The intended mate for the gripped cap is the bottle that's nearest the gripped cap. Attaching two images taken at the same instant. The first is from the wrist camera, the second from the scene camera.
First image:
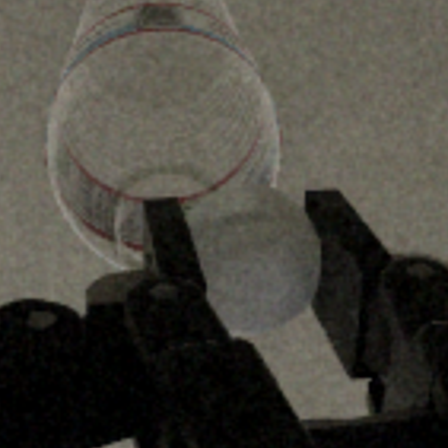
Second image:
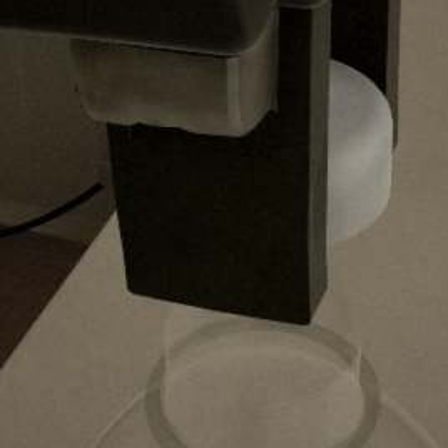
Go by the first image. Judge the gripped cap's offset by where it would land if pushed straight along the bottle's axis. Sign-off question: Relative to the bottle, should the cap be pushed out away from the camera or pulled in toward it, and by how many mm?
Out away from the camera, 2 mm

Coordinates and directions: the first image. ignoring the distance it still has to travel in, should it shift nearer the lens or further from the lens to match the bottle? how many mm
further from the lens, 2 mm

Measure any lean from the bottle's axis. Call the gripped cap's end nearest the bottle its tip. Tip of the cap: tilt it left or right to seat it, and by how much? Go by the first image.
Right by 5°

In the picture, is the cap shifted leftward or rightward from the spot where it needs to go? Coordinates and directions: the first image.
It's shifted rightward.

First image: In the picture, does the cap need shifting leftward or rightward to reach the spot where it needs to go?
It needs shifting leftward.
